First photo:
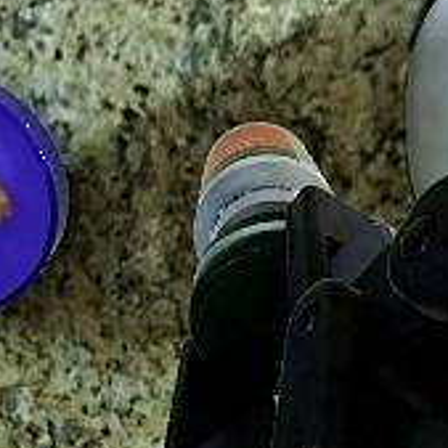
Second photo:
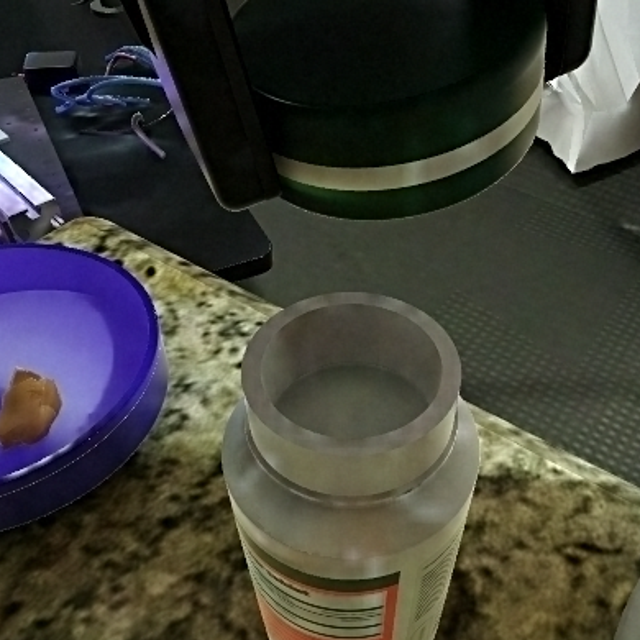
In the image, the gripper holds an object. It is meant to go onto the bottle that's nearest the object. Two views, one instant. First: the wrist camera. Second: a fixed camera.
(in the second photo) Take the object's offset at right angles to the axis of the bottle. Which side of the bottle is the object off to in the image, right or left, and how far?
Right, 4.9 mm

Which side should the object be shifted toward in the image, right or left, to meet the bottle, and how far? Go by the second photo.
Left, 4.9 mm

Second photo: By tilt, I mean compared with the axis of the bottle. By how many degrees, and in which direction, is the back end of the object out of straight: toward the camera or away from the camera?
6.5°, toward the camera

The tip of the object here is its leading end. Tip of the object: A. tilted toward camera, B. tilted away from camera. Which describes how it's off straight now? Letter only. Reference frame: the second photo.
B

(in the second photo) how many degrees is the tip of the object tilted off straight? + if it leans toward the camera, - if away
-6.5°

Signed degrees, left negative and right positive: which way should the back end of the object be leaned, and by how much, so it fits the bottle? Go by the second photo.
+9.3°

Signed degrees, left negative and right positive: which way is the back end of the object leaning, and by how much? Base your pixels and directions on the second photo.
-9.3°

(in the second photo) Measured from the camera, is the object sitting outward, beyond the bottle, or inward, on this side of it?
Outward

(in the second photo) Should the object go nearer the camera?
Yes
